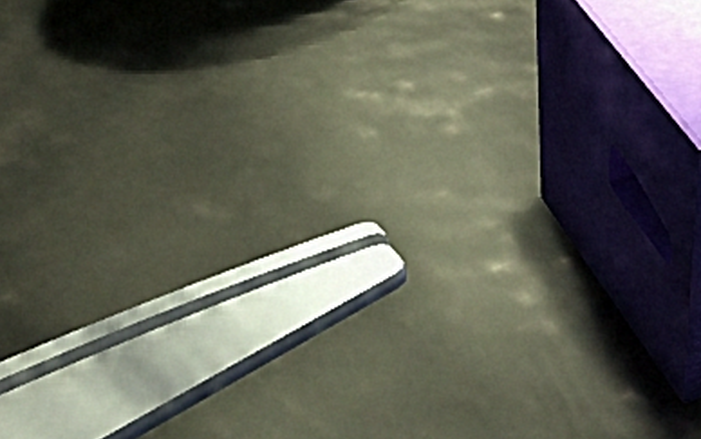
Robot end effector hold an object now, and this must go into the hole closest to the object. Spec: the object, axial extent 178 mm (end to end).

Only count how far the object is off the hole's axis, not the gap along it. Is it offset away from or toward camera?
Away
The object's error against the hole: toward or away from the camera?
Away
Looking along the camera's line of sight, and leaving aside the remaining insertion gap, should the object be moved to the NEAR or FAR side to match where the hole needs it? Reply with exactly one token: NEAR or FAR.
NEAR
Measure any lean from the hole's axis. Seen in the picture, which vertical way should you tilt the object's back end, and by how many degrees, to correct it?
Up, 6°
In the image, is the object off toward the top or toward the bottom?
Top
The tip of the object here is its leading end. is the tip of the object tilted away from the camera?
yes
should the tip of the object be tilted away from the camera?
no
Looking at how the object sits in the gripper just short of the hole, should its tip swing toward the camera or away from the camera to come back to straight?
Its tip should swing 6° toward the camera.
